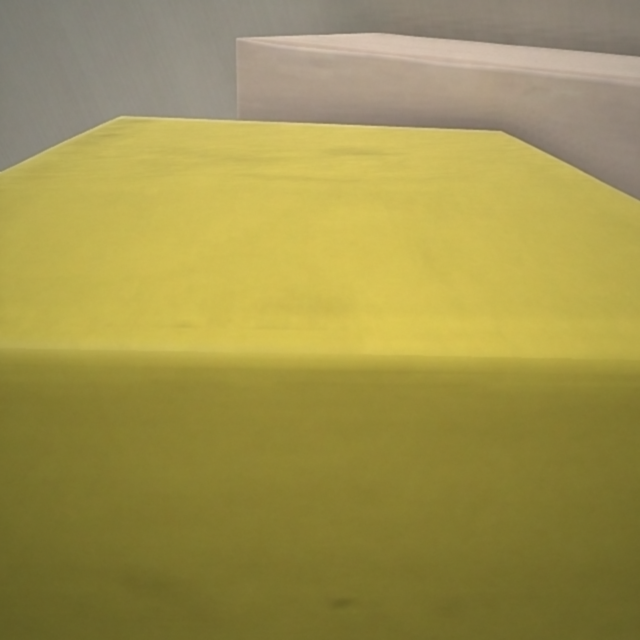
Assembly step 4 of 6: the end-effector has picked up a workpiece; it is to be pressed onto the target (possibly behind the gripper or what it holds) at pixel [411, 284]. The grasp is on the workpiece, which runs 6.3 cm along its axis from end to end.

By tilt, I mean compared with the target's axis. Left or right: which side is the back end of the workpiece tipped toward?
Right

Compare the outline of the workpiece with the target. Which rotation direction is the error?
Counterclockwise

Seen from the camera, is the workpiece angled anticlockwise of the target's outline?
Yes

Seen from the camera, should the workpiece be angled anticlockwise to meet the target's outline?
No

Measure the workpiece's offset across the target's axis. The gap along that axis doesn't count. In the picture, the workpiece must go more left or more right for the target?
More right

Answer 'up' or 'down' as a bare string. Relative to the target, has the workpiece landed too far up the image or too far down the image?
up

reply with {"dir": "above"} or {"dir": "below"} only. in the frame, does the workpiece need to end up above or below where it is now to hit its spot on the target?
{"dir": "below"}

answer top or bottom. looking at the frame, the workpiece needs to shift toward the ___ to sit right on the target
bottom
